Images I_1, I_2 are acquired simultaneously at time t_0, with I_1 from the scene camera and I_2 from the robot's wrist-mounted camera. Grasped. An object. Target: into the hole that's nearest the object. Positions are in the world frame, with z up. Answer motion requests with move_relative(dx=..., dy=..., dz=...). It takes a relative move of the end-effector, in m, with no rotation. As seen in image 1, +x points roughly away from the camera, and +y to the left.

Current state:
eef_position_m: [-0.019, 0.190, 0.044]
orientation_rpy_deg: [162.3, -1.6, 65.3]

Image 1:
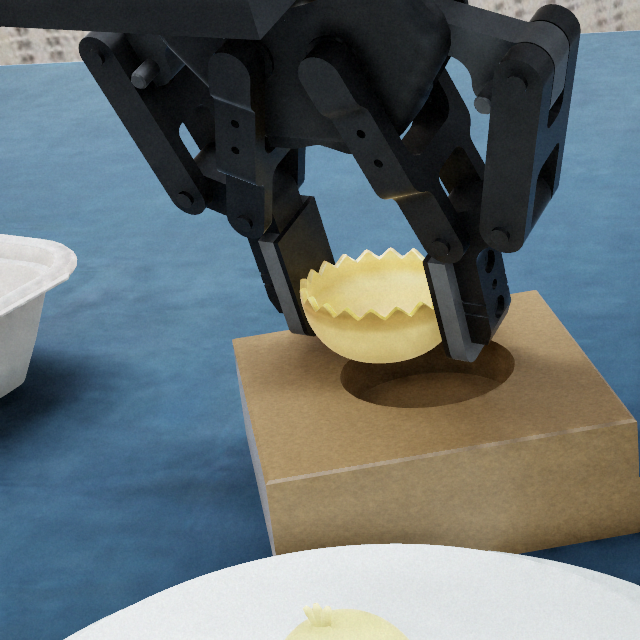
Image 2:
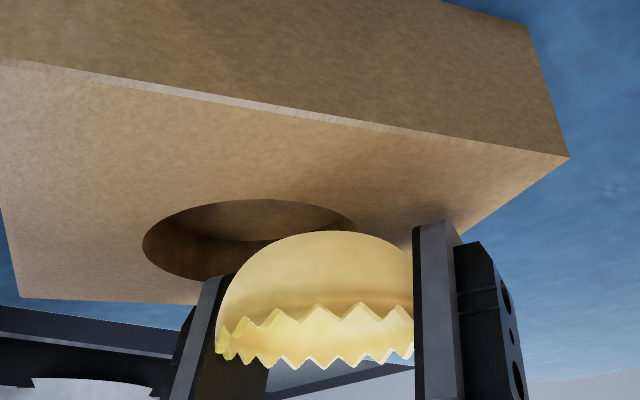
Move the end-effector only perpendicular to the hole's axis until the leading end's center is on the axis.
move_relative(dx=-0.011, dy=-0.012, dz=0.000)
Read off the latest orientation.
[162.3, -1.6, 65.3]
